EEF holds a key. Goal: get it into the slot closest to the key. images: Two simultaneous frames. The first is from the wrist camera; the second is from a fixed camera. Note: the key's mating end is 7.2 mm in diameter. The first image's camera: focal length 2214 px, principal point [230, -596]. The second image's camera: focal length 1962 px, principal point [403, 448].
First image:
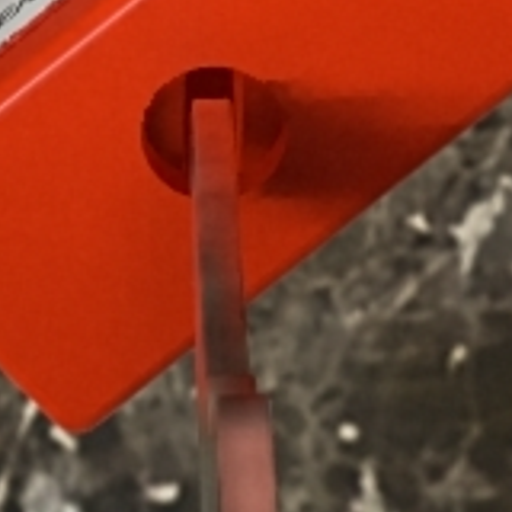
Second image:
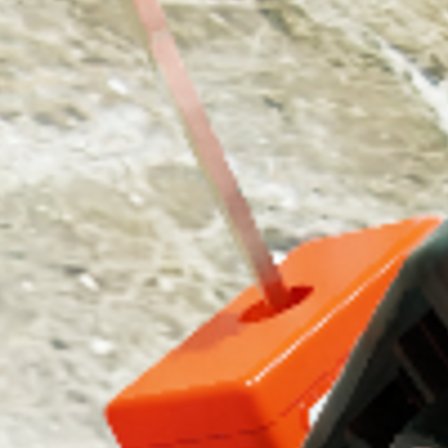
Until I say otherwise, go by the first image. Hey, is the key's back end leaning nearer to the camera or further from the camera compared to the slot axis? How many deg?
Further, 2°
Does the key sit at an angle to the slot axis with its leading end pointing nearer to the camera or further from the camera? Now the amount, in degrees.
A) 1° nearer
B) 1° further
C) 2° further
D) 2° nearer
D
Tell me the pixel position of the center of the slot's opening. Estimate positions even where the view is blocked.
[213, 133]
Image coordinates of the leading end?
[209, 129]
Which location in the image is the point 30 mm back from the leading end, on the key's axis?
[228, 499]
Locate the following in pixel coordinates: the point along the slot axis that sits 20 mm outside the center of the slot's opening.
[224, 344]
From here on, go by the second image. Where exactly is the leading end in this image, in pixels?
[278, 303]
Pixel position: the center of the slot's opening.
[275, 304]
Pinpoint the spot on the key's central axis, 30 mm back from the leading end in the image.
[149, 27]
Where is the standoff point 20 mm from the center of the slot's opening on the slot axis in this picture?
[193, 123]
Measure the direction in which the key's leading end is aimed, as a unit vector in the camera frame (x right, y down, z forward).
[0.39, 0.87, 0.31]
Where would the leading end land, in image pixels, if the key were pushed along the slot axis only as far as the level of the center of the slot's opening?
[278, 303]
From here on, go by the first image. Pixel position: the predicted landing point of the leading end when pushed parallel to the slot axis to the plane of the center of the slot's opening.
[209, 128]
